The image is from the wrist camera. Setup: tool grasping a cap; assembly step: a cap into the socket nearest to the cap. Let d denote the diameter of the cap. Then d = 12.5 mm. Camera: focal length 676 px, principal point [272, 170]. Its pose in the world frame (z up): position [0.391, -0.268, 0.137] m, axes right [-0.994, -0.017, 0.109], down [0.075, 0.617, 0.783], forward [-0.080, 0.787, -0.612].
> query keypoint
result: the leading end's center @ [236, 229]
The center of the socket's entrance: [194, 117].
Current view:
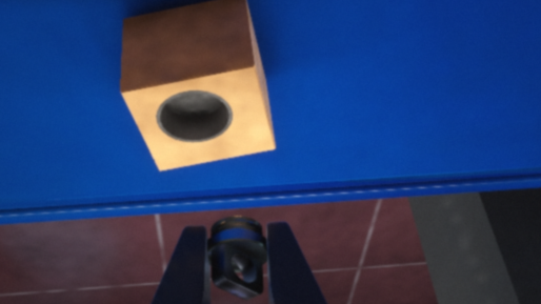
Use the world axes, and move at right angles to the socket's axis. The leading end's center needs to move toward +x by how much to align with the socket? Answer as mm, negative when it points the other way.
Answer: 7
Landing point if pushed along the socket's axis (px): [223, 85]
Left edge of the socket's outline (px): [160, 119]
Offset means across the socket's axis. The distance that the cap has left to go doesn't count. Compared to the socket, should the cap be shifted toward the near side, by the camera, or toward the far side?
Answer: Toward the far side, 10 mm.
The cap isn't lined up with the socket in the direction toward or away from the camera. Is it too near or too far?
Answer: Too near
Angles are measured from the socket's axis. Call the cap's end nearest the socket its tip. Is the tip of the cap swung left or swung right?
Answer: It's swung right.
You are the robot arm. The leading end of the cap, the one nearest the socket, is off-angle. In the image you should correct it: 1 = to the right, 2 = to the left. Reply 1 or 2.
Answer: 2
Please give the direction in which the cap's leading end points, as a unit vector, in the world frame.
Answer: [-0.06, -0.01, -1.00]
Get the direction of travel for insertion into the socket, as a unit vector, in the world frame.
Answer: [0.00, 0.00, -1.00]
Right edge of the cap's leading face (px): [262, 228]
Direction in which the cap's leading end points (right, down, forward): [-0.05, -0.79, 0.61]
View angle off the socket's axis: 47°
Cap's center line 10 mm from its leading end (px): [237, 274]
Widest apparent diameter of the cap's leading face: 52 px
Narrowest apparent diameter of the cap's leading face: 28 px
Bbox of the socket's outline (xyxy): [160, 93, 229, 139]
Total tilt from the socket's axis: 3°
